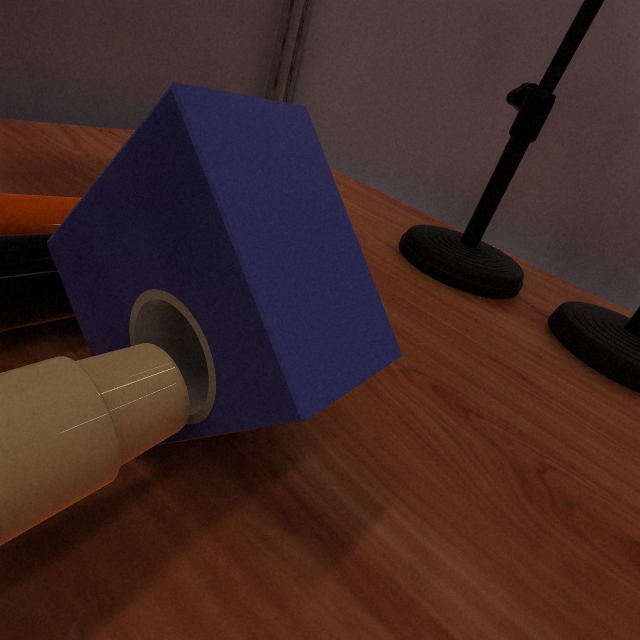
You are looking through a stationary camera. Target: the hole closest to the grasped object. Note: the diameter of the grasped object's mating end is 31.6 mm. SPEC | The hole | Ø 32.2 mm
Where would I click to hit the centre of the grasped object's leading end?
(161, 386)
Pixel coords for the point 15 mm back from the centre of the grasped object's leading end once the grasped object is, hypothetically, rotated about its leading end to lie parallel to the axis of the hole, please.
(107, 409)
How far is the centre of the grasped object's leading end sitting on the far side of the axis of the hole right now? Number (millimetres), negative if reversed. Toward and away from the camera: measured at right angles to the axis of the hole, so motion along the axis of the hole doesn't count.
+3.7
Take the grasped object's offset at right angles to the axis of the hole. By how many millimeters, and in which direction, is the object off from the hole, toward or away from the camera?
3.7 mm away from the camera
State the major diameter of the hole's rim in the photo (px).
121
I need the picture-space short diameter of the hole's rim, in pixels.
64
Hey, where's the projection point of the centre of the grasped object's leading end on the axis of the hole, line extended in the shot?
(159, 362)
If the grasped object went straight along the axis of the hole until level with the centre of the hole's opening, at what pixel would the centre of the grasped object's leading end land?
(171, 382)
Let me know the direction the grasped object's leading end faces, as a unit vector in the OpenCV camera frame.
[0.60, -0.25, 0.76]
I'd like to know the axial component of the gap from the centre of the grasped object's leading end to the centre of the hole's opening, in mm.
2.8
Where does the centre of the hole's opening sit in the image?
(169, 358)
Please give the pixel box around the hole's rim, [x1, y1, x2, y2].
[134, 299, 208, 414]
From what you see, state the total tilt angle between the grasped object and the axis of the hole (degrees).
0
